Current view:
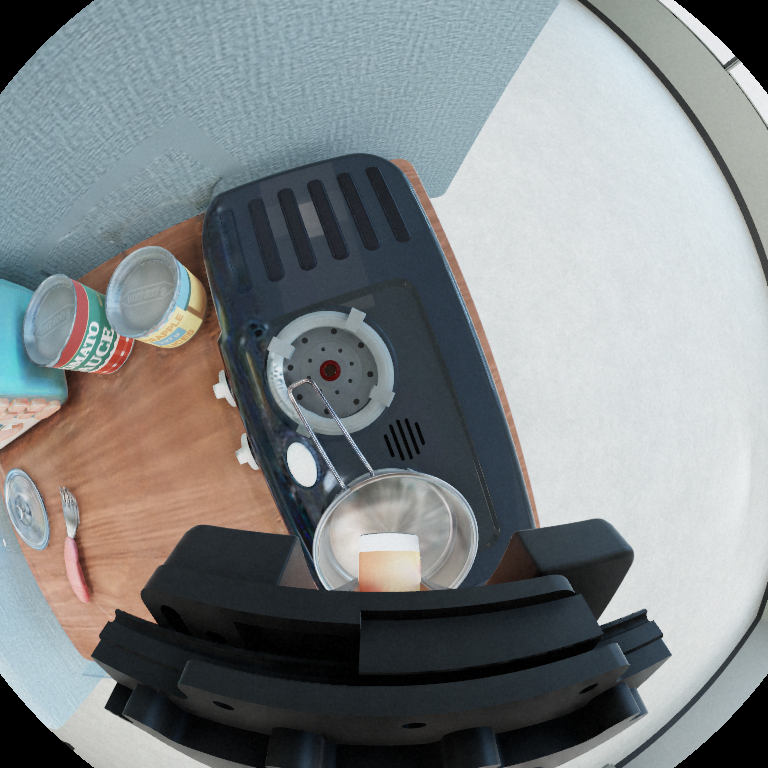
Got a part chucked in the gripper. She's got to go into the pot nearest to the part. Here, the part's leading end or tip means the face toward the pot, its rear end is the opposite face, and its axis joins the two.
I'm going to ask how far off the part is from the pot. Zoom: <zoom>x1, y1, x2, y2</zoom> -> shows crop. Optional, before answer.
<zoom>230, 420, 550, 740</zoom>
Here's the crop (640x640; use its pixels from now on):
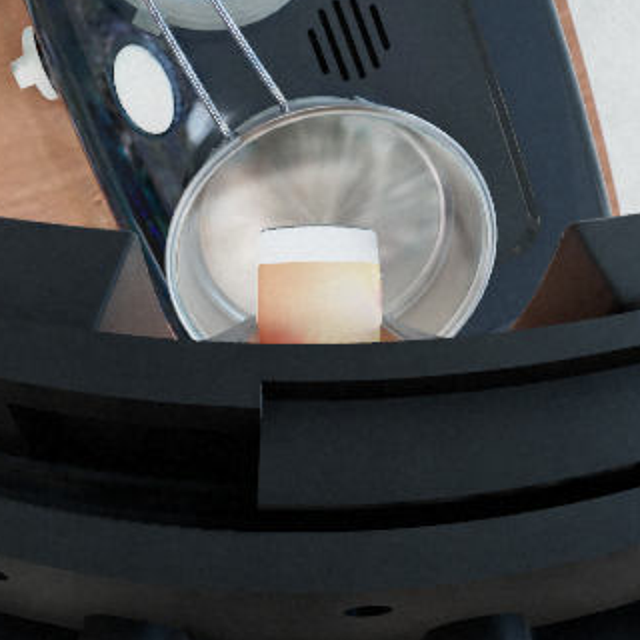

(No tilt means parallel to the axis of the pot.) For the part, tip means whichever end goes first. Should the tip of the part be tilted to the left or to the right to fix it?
The tip should be tilted to the left.

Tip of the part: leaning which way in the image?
Right

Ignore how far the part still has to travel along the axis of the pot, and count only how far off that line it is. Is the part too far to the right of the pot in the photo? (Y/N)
N

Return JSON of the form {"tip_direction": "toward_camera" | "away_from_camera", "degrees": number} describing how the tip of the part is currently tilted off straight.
{"tip_direction": "toward_camera", "degrees": 9.2}

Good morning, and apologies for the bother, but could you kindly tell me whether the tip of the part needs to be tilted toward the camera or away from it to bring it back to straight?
Away
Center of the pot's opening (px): [339, 266]
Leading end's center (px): [315, 311]
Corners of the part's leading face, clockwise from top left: [257, 222], [375, 220], [364, 382], [265, 384]
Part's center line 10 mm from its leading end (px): [316, 338]
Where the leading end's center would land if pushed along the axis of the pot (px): [303, 270]
